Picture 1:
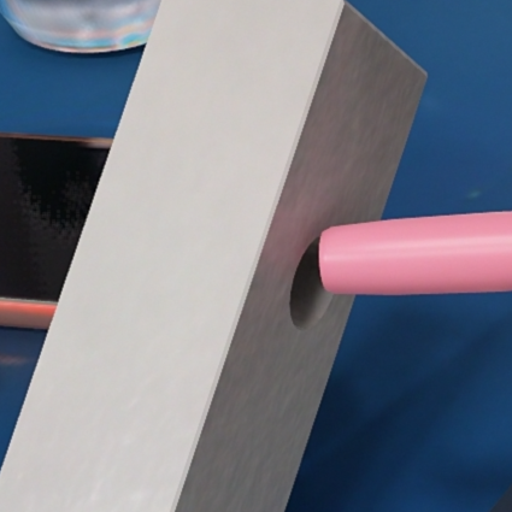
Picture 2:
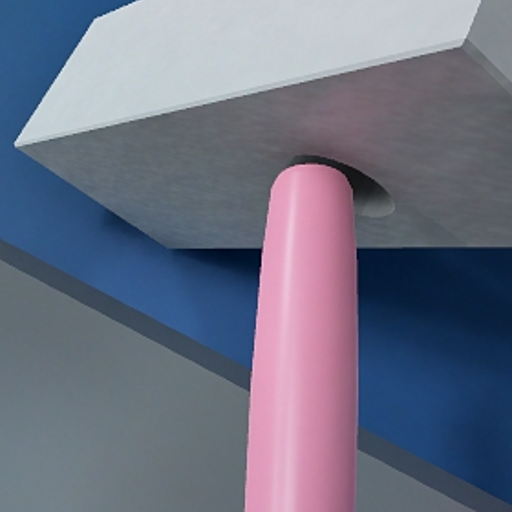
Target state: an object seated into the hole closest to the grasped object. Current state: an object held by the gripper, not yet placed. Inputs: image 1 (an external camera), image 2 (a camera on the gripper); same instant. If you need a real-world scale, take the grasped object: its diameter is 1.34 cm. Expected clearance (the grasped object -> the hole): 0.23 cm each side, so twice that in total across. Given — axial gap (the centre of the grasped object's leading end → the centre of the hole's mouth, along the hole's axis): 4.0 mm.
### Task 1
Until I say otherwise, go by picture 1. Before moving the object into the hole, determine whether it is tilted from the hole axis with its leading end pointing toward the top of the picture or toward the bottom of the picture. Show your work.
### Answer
Leading end at (325, 260)
20 mm back along its center line: (439, 254)
If it were straight, that would be at (428, 290)
The difference has a component of 37.8 px toward the top of the picture
At about 5.85 px/mm, that's 37.8 / 5.85 = 6.5 mm
Its tail end leans asin(6.5 / 20) = 19° that way, so its leading end points toward the bottom of the picture
Answer: Down
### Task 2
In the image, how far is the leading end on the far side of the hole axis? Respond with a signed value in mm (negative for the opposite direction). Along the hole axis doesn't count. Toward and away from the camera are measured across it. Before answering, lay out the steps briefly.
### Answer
Picture 1: leading end at (325, 260), hole at (315, 282)
Picture 2: leading end at (312, 183), hole at (339, 186)
Let g be the gap along the axis, d the offset away from picture 1's camera, and s the offset downward in picture 1
s ≈ -4.2 mm
In picture 1 it looks 0.7 mm out along the axis: 0.9 g + 0.43 d = 0.7
In picture 2 it looks -3.9 mm across the axis (right is positive): 0.87 d - 0.5 s = -3.9
Solving: g = 4.1 mm, d = -6.9 mm
Answer: -6.9
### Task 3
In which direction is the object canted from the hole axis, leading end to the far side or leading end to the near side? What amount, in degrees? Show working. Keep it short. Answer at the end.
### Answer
If it were straight, the object would be seen about 65° from end-on
It's seen about 78° from end-on
Its tail end leans 78 - 65 = 13° to the far side, so its leading end points to the near side
Answer: Near side, 13°
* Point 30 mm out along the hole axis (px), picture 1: (466, 327)
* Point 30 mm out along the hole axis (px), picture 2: (258, 370)
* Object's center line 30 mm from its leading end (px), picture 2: (304, 388)
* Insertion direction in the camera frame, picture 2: [0.38, -0.80, 0.47]
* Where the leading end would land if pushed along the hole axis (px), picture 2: (323, 159)
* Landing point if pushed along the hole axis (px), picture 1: (305, 254)
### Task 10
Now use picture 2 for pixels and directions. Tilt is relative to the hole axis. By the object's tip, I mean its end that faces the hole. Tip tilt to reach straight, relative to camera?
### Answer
11° toward the camera.
